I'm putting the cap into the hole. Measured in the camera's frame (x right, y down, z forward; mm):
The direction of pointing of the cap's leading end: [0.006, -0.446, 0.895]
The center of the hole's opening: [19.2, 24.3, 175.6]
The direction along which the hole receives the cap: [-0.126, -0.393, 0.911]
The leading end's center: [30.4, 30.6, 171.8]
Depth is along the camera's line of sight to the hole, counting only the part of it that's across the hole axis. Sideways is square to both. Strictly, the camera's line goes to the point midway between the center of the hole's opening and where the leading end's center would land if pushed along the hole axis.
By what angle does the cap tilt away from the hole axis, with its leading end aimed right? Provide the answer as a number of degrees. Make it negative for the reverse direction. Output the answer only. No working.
8
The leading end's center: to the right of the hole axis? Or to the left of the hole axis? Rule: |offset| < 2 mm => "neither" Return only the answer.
Right
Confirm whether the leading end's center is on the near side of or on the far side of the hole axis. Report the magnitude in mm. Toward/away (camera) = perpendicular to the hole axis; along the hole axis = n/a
Far side, 8.2 mm
